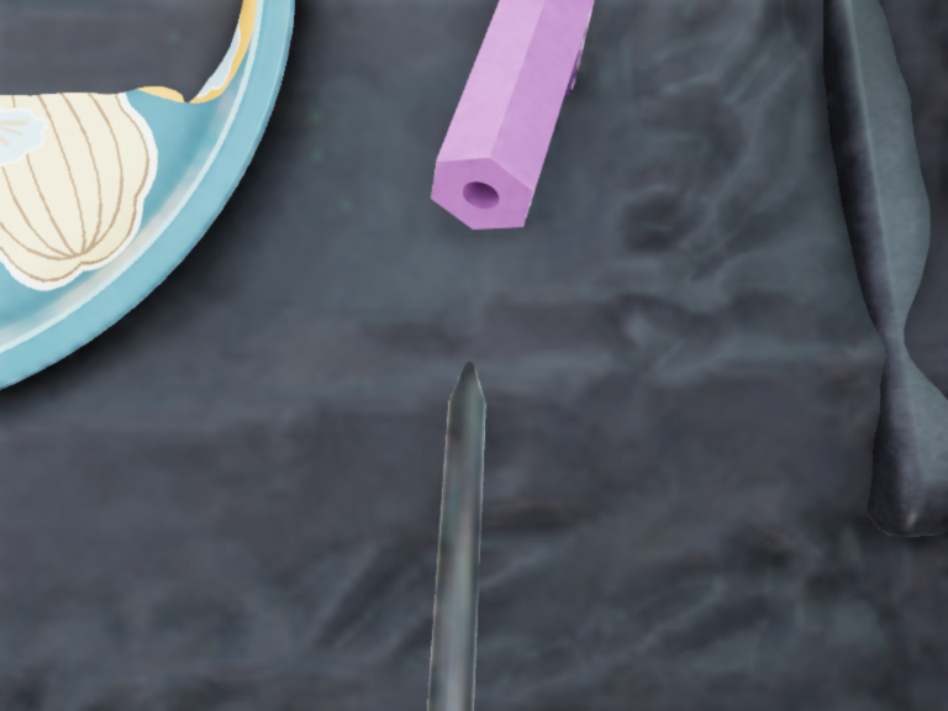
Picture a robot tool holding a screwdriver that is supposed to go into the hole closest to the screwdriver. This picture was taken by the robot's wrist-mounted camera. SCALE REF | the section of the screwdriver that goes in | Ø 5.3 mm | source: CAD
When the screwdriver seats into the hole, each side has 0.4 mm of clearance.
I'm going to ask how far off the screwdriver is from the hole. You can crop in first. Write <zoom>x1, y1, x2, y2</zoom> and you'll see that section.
<zoom>220, 90, 650, 520</zoom>
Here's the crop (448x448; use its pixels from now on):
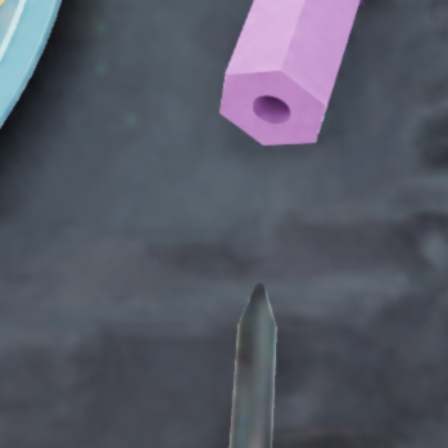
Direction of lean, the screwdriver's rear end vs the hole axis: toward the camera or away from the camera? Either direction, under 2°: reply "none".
toward
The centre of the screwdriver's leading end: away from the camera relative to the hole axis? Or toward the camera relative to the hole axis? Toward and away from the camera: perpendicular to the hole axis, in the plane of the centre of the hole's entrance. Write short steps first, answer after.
Leading end at (259, 286), hole at (271, 109)
Gap along the axis ≈ 28.9 mm
Pushed straight in, it lands at (308, 132)
Its miss has a component of 10.0 px away from the camera
Scale that way ≈ 4.12 px/mm
Offset = 10.0 / 4.12 = 2.4 mm
Final answer: away
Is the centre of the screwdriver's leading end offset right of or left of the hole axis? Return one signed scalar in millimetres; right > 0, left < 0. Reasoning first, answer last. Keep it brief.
Leading end at (259, 286), hole at (271, 109)
Gap along the axis ≈ 28.9 mm
Pushed straight in, it lands at (308, 132)
Its miss has a component of 42.2 px right
Scale that way ≈ 6.41 px/mm
Offset = 42.2 / 6.41 = 6.6 mm
Final answer: 6.6
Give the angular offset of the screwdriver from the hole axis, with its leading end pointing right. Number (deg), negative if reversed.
-11
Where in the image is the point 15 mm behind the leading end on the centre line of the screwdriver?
(254, 377)
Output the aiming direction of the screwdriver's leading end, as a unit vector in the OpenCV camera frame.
[0.04, -0.80, 0.61]
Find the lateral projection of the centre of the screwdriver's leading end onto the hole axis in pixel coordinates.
(217, 263)
